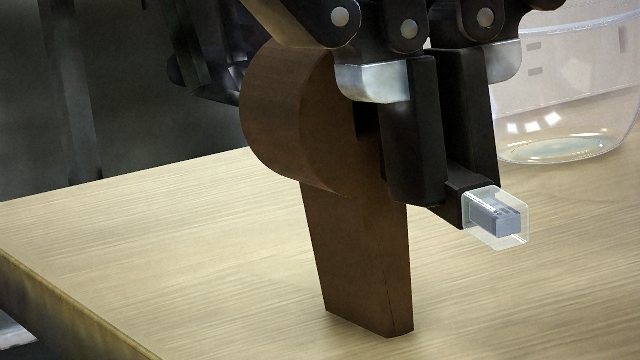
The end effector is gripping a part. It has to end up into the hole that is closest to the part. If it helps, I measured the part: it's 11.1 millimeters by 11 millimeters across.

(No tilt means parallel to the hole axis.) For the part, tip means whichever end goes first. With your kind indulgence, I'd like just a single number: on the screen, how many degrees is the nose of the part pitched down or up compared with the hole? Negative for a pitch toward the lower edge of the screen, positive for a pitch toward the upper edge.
+9°

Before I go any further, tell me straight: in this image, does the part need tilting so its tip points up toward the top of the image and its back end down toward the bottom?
No

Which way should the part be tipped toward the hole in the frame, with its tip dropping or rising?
dropping

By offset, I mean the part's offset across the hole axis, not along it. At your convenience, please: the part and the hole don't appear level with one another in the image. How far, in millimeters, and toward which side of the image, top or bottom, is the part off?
Toward the bottom, 8.8 mm

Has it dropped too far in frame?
Yes

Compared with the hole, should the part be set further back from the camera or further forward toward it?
Further forward

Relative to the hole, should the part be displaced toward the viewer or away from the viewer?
Toward the viewer

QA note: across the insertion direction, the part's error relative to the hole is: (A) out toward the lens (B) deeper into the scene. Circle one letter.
B
